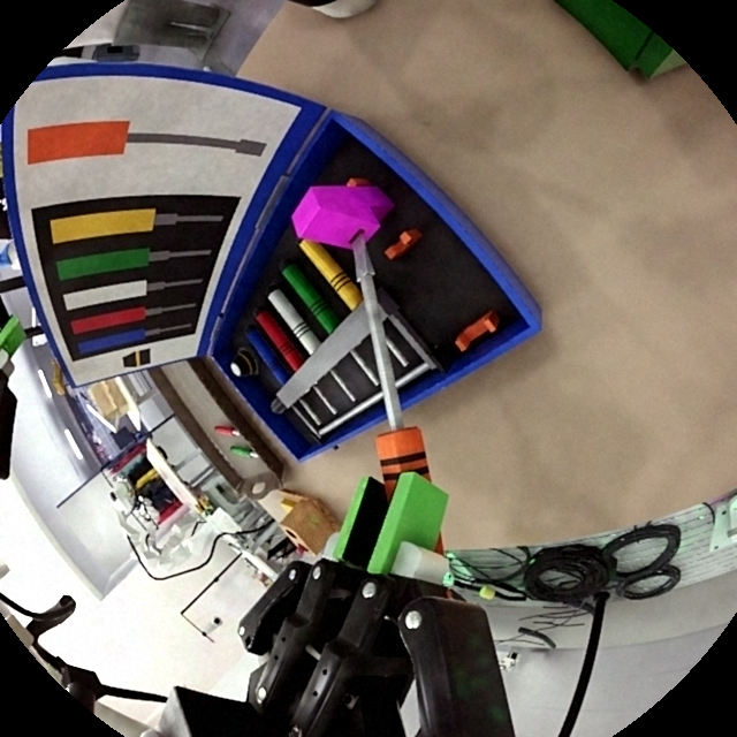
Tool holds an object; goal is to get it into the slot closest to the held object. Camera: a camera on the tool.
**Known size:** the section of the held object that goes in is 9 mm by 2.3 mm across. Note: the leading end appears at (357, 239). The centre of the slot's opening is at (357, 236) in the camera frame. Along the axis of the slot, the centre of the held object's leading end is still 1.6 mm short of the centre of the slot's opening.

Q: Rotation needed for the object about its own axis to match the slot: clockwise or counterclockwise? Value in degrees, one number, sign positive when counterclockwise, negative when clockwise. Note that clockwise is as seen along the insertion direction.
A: -5
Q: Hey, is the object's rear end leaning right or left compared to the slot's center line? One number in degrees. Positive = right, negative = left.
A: -10
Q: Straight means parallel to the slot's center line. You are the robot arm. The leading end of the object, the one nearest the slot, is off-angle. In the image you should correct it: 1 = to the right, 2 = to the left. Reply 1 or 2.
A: 2
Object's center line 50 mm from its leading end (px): (375, 321)
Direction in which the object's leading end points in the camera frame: [-0.18, -0.94, 0.28]
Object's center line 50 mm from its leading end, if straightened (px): (392, 315)
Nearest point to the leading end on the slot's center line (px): (358, 238)
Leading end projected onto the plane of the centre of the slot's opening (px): (356, 236)
